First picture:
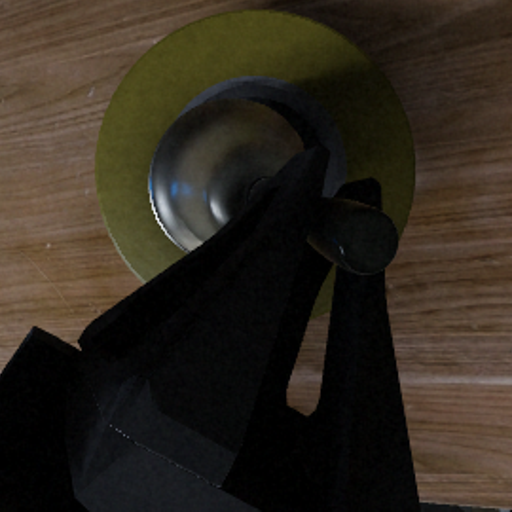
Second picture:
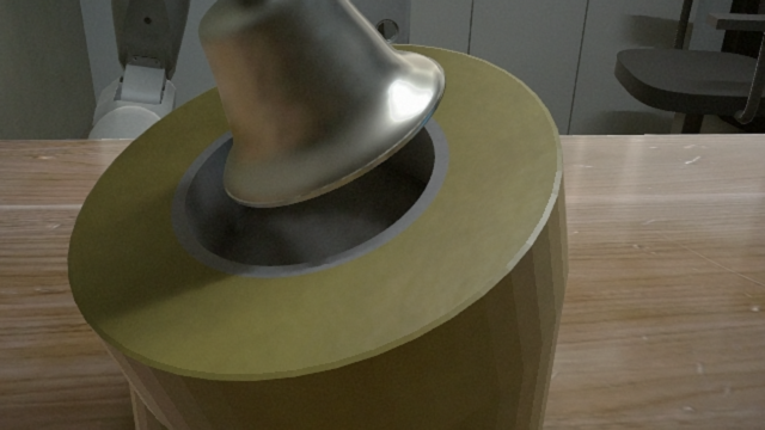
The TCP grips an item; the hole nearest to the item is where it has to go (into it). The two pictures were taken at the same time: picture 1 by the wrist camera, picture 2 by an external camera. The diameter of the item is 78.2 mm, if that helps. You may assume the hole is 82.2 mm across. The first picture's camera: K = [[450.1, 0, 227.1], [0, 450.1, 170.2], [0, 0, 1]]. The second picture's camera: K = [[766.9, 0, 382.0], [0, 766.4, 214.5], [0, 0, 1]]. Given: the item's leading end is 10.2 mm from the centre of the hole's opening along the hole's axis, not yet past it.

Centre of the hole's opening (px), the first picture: (253, 166)
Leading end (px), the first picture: (232, 181)
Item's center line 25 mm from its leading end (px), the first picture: (245, 187)
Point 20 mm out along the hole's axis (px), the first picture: (255, 164)
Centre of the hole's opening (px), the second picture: (308, 173)
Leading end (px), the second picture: (333, 128)
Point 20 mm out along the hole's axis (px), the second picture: (290, 122)
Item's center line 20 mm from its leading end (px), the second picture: (303, 75)
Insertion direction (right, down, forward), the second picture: [0.20, 0.73, 0.65]
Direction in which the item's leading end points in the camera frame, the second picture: [0.42, 0.75, 0.51]
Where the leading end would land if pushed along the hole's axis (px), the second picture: (340, 153)
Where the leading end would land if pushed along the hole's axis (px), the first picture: (232, 182)
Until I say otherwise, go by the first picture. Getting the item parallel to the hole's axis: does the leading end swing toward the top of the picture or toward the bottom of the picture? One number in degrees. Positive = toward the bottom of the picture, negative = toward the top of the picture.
6
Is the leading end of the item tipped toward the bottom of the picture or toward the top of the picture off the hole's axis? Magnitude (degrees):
Up, 6 degrees
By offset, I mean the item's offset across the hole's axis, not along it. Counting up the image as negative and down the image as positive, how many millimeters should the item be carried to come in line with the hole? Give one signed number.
-7.5 mm
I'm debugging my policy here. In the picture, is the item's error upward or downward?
Downward
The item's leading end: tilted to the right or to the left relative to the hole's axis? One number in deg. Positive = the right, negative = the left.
-13
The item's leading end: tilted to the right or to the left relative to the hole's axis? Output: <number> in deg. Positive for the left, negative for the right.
13
